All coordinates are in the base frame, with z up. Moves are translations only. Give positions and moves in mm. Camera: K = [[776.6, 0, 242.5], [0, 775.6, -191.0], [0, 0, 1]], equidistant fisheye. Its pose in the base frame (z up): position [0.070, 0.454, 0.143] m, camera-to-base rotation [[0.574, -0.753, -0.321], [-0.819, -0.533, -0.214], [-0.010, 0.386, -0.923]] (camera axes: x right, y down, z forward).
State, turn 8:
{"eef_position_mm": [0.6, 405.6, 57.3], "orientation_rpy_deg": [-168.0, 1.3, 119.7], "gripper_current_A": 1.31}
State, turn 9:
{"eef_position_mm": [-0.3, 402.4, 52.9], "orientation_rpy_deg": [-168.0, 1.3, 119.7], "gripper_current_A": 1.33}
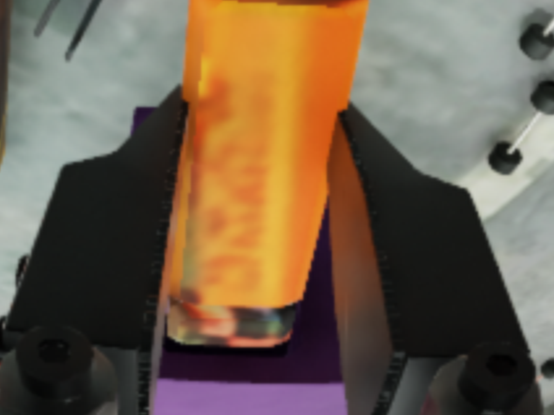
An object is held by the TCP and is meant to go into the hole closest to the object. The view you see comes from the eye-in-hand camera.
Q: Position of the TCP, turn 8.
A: [0.6, 405.6, 57.3]
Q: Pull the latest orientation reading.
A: [-168.0, 1.3, 119.7]
